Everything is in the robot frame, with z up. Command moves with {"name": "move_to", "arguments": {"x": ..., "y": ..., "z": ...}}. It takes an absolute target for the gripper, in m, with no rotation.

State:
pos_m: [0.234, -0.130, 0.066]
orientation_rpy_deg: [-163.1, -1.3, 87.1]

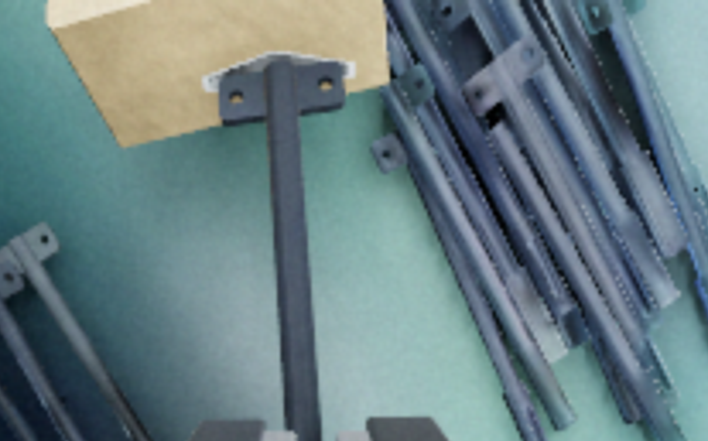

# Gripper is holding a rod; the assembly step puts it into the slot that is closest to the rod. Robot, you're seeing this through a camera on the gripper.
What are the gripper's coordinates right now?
[0.234, -0.130, 0.066]
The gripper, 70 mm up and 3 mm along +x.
{"name": "move_to", "arguments": {"x": 0.237, "y": -0.130, "z": 0.136}}
